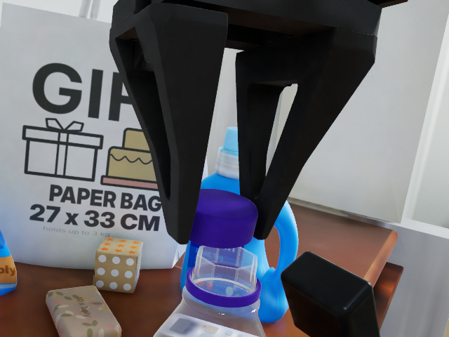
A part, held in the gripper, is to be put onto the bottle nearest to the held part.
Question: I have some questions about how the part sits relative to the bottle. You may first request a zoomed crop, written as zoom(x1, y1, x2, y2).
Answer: zoom(130, 160, 270, 300)
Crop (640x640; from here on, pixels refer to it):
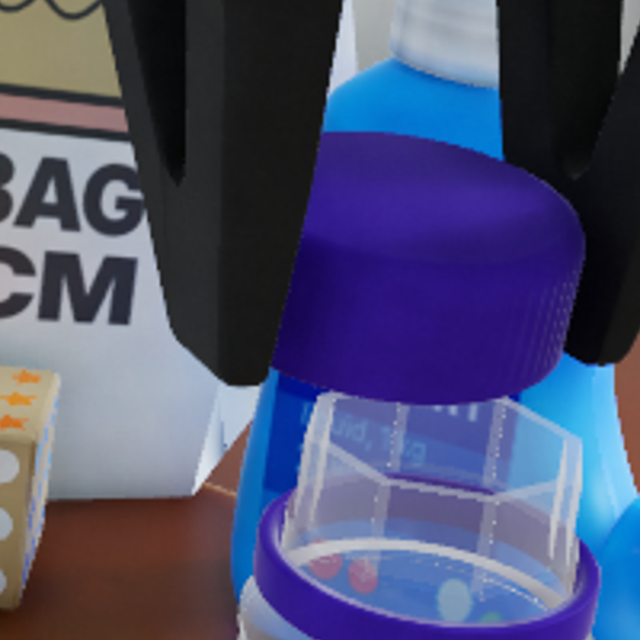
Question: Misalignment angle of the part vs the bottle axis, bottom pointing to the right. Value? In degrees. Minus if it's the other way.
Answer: -1
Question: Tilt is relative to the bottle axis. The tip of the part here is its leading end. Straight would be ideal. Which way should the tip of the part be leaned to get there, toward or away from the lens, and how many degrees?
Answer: Toward the lens, 7°
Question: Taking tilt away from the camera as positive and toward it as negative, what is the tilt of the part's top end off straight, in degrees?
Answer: -7°
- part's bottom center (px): [387, 319]
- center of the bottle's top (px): [446, 436]
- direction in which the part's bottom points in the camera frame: [-0.16, 0.94, 0.30]
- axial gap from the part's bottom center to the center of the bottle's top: 8.8 mm
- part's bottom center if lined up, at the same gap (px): [462, 336]
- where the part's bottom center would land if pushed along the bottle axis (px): [372, 418]
